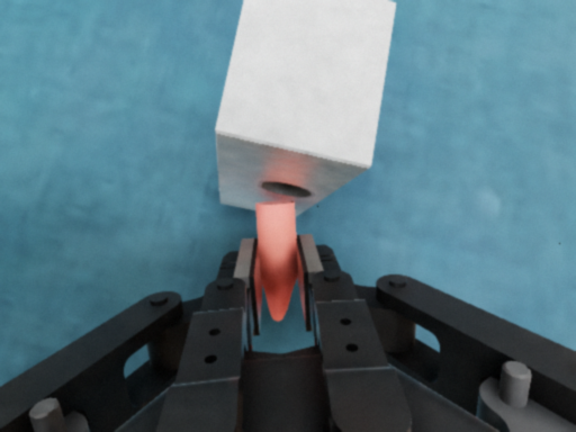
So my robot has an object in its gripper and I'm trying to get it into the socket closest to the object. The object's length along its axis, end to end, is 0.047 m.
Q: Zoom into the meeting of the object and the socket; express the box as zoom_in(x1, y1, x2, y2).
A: zoom_in(180, 160, 380, 360)
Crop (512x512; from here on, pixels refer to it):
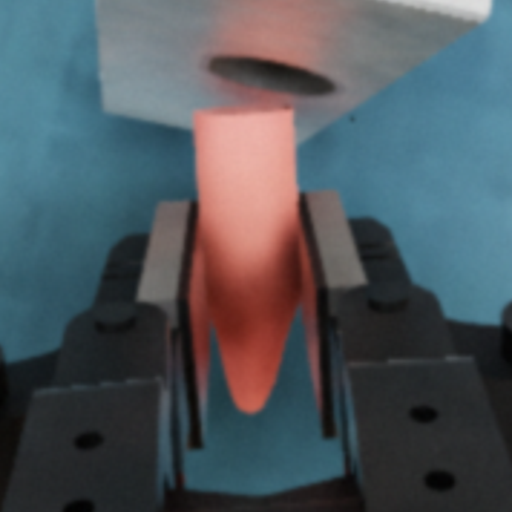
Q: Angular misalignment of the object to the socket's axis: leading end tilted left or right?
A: Left
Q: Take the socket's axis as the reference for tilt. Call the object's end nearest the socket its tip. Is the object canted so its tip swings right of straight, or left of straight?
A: Left
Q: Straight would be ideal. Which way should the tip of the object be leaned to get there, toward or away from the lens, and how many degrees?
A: Away from the lens, 16°
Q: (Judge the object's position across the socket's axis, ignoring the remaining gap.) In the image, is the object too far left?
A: Yes
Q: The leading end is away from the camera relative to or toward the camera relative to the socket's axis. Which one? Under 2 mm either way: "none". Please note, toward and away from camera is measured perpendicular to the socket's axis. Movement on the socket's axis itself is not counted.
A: Away
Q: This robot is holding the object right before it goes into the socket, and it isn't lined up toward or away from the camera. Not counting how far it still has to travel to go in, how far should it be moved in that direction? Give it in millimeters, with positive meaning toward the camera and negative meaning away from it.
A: +13 mm
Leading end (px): (242, 109)
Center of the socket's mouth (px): (270, 76)
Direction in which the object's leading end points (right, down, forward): [-0.05, -0.99, -0.12]
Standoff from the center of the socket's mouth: 3 mm
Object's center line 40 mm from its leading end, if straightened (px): (191, 373)
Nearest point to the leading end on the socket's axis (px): (266, 97)
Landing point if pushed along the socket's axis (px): (245, 90)
